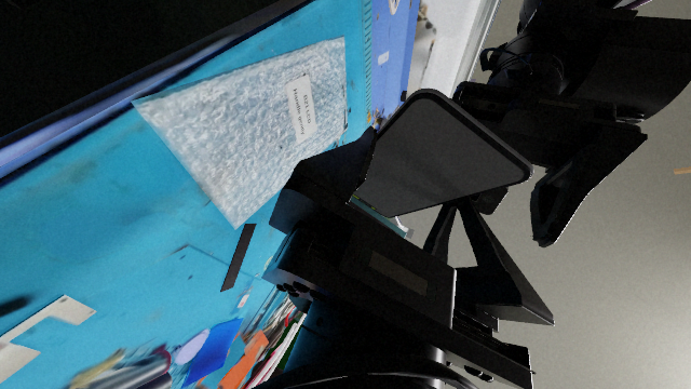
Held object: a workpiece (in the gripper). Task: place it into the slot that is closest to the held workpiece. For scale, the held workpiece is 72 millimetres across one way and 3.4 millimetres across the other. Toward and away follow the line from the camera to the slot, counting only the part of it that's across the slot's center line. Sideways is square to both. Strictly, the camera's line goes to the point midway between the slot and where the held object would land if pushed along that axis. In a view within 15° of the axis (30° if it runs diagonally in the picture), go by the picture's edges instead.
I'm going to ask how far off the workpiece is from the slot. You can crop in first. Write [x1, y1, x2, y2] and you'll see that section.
[270, 30, 520, 280]
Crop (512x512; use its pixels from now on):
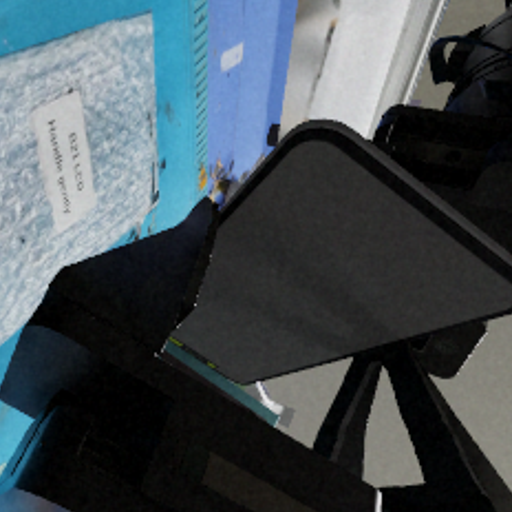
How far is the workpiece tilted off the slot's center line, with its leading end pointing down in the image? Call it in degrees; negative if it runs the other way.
0
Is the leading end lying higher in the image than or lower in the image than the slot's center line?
higher
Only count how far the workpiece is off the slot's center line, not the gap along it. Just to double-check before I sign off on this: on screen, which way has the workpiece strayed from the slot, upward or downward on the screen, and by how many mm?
Upward, 16.7 mm
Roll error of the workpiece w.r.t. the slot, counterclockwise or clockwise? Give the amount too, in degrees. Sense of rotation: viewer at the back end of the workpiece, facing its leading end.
counterclockwise, 2°
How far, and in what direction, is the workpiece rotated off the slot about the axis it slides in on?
2 degrees counterclockwise
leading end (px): [187, 350]
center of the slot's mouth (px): [200, 379]
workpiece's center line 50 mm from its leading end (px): [232, 324]
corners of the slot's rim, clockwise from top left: [145, 337], [256, 413], [253, 420], [141, 343]
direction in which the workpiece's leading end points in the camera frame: [-0.31, 0.24, 0.92]
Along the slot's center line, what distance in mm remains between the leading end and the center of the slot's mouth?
Unclear from this far: about 0 to 21 mm. A closer look would help.
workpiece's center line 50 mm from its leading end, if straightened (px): [230, 324]
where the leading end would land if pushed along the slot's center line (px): [187, 350]
